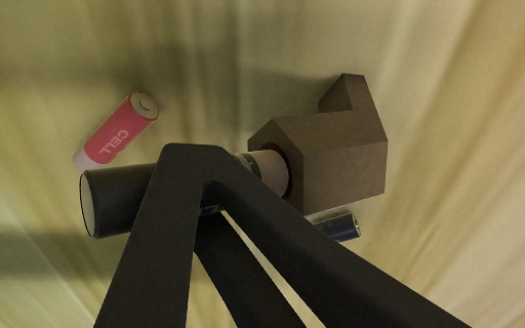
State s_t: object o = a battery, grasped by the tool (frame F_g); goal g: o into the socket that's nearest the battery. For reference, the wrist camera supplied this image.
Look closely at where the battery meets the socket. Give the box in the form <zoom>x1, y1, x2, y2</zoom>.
<zoom>100, 0, 370, 270</zoom>
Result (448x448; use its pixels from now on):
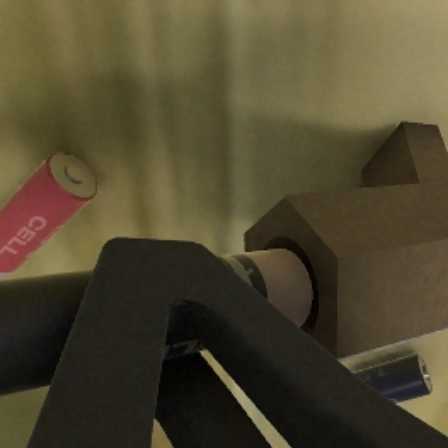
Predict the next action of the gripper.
Tilt the battery's tail end 6° away from the viewer, pivoting on its leading end. Move the battery 3.9 mm away from the viewer. Then slide it straight in.
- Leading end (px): (291, 288)
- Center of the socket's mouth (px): (285, 289)
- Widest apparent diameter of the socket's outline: 108 px
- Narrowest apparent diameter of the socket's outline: 59 px
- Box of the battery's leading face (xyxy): [267, 249, 318, 327]
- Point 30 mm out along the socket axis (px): (126, 320)
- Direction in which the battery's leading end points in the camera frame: [0.79, -0.11, 0.61]
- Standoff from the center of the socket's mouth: 1.3 mm
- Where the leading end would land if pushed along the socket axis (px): (297, 287)
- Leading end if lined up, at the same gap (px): (280, 290)
